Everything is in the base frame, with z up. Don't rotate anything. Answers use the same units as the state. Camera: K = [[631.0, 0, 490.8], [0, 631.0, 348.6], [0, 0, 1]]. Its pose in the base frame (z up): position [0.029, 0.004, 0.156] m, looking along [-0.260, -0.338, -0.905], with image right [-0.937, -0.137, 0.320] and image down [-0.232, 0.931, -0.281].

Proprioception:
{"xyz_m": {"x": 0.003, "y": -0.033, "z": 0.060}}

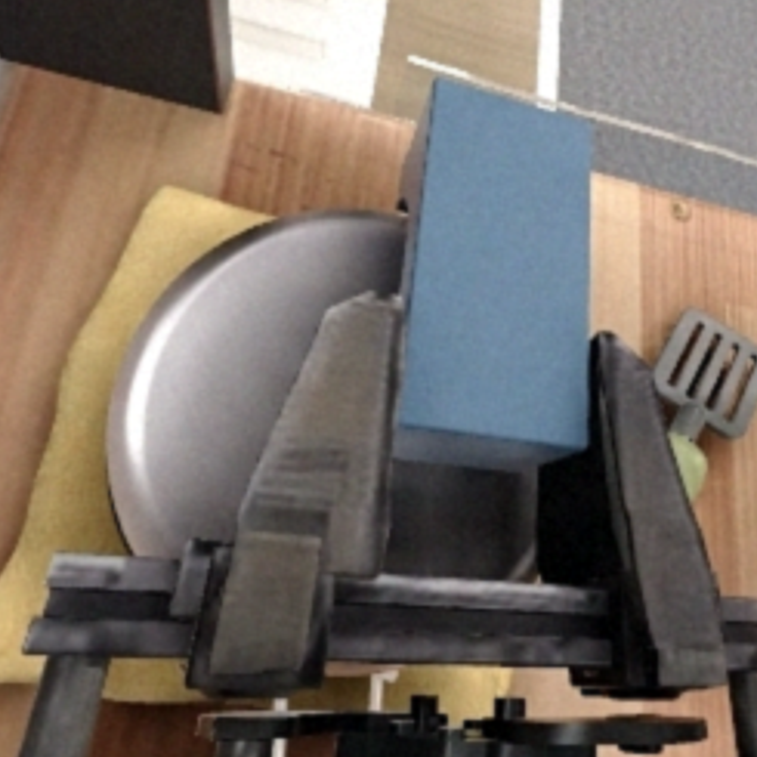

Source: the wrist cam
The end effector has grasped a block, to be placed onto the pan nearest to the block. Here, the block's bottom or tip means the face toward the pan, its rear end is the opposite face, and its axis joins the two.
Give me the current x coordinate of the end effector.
0.003 m

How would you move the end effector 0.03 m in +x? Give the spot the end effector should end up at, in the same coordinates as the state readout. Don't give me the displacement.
{"x": 0.033, "y": -0.033, "z": 0.060}
